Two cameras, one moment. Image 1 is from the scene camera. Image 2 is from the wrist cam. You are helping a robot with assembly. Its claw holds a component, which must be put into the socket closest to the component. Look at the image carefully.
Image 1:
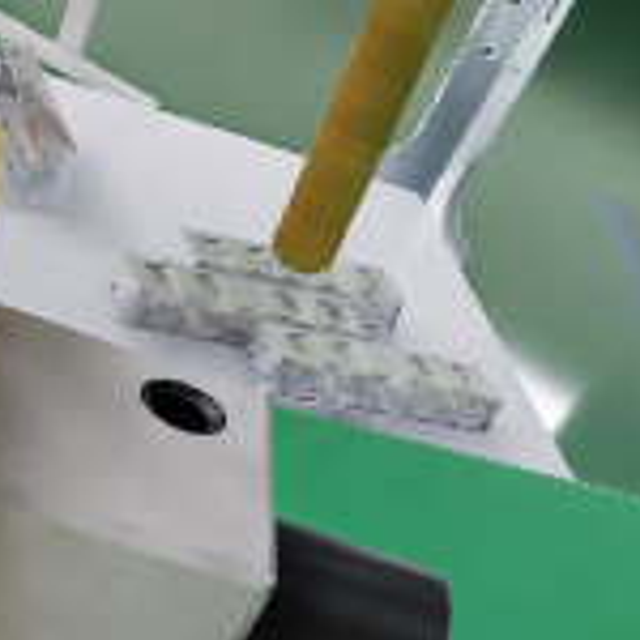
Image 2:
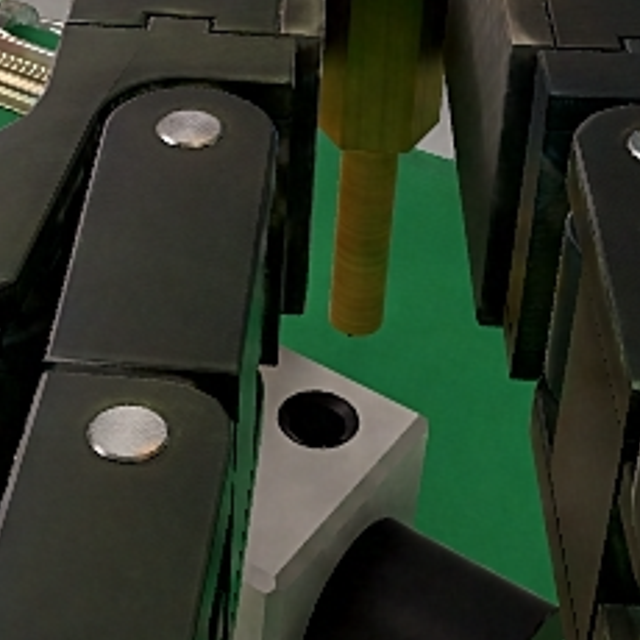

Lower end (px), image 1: [297, 263]
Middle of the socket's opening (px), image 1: [183, 406]
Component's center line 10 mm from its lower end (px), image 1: [356, 129]
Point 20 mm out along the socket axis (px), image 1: [286, 175]
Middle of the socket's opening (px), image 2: [318, 419]
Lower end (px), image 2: [355, 324]
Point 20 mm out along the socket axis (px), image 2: [335, 261]
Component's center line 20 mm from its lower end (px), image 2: [370, 148]
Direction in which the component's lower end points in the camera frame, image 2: [-0.03, 0.83, 0.56]
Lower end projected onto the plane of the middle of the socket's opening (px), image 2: [341, 440]
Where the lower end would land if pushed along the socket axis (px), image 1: [220, 425]

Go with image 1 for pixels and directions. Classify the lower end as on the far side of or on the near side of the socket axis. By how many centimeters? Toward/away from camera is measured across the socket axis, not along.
0.03 cm to the near side

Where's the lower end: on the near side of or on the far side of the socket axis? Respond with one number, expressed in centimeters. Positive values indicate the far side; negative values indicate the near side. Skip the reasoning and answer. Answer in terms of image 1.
-0.03

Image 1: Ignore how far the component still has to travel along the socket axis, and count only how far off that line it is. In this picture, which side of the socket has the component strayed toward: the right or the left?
It has strayed toward the right.

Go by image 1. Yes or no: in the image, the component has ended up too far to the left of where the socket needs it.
No

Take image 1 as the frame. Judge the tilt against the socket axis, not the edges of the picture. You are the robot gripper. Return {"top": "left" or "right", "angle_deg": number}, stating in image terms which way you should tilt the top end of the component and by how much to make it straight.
{"top": "right", "angle_deg": 2}

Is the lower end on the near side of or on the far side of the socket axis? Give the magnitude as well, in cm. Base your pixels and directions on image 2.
0.25 cm to the near side
